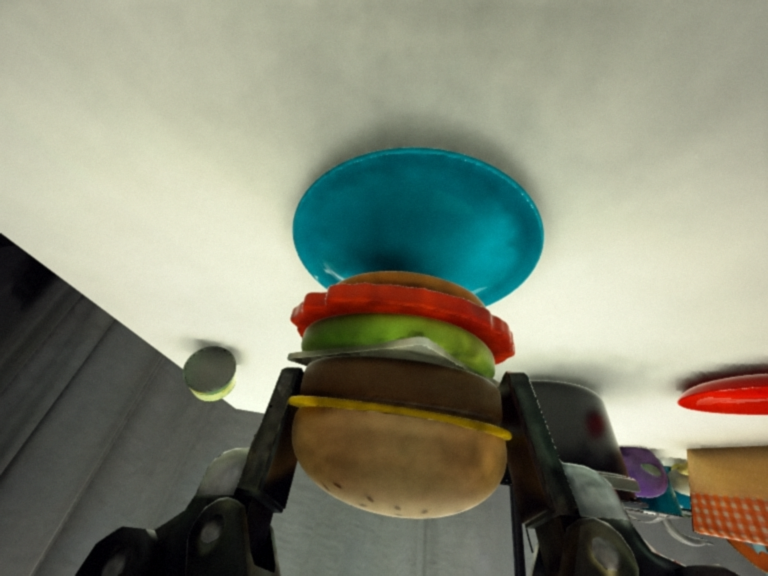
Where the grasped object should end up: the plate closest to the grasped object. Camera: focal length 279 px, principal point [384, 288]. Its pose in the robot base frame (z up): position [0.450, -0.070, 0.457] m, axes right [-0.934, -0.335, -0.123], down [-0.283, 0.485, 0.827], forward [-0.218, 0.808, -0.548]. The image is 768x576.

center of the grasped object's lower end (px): [403, 307]
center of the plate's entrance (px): [412, 262]
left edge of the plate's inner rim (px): [304, 253]
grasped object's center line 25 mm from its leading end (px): [397, 369]
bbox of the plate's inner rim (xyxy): [300, 158, 536, 315]
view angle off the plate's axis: 51°
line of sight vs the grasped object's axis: 66°
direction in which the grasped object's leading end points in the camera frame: [0.12, -0.88, 0.46]
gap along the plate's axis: 19.3 mm
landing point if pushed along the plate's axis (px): [407, 270]

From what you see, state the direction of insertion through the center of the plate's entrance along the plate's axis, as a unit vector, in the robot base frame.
[0.00, 0.00, -1.00]

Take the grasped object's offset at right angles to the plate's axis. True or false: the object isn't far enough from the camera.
False

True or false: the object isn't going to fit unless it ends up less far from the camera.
True

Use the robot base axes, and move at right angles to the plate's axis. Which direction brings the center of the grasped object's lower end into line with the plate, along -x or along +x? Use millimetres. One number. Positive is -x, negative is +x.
-0.4

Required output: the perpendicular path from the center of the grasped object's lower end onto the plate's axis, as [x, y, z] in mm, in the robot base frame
[0.4, -6.1, 0.0]

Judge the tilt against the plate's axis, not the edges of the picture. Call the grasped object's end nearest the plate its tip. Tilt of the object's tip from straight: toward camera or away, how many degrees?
Toward, 6°

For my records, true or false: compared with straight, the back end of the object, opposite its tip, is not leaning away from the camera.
False
